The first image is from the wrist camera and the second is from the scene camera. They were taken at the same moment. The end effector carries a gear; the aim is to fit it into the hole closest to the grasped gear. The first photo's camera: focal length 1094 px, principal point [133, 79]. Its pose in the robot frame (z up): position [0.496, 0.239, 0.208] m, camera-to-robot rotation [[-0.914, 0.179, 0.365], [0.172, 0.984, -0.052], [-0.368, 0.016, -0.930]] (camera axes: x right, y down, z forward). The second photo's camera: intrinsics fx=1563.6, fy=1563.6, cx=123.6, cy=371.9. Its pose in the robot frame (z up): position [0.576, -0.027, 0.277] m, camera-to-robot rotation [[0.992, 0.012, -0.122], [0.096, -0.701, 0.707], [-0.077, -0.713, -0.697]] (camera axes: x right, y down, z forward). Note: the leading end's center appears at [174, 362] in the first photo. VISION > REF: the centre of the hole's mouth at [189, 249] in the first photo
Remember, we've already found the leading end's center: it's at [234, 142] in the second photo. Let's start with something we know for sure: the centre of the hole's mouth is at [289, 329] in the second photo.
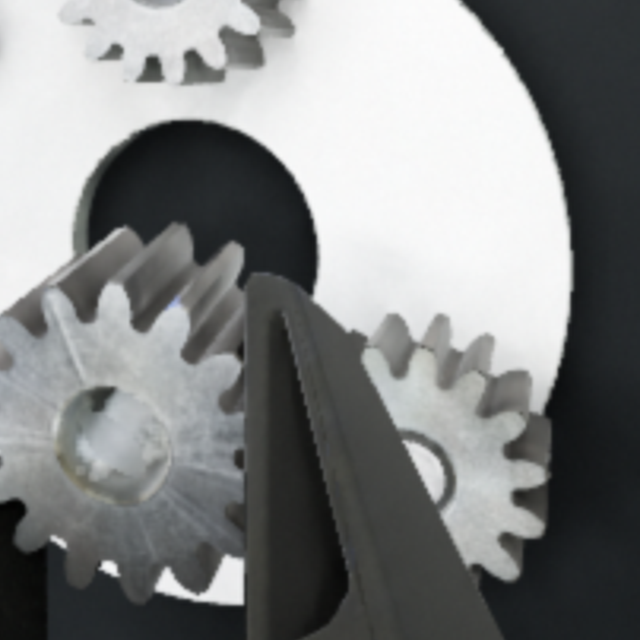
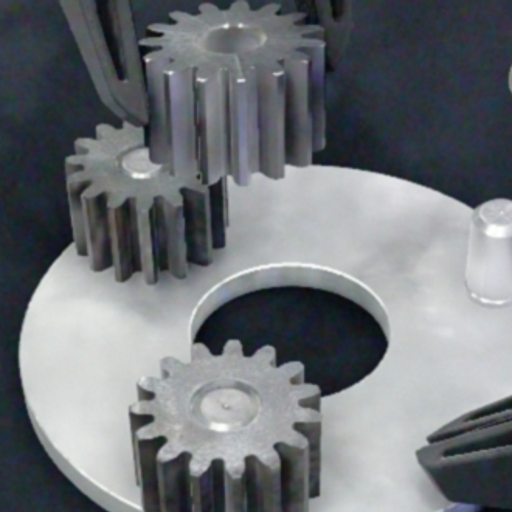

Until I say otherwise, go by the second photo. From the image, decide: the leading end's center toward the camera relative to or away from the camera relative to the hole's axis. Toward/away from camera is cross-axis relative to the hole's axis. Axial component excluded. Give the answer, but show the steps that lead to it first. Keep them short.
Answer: The second photo: leading end at [234, 142], hole at [289, 329]
The first photo: leading end at [174, 362], hole at [189, 249]
Let g be the gap along the axis, d the offset away from the second photo's camera, and s the offset to the right in the second photo
s ≈ -12.5 mm
In the second photo it looks 43.9 mm out along the axis: 0.73 g + 0.68 d + 0.01 s = 43.9
In the first photo it looks 13.6 mm across the axis (down is positive): 0.97 d - 0.26 s = 13.6
Solving: g = 50.4 mm, d = 10.7 mm
Answer: away

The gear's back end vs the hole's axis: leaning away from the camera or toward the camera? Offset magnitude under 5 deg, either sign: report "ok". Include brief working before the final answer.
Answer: If it were straight, the gear would be seen about 54° from end-on
It's seen about 62° from end-on
Its back end leans 62 - 54 = 8° away from the camera, so its leading end points toward the camera
Answer: away
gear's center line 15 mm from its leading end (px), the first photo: [140, 406]
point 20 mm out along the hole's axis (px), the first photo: [153, 267]
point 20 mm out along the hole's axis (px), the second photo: [289, 268]
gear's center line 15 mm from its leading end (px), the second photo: [232, 84]
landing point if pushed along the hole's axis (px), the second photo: [239, 301]
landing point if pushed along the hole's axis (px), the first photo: [263, 294]
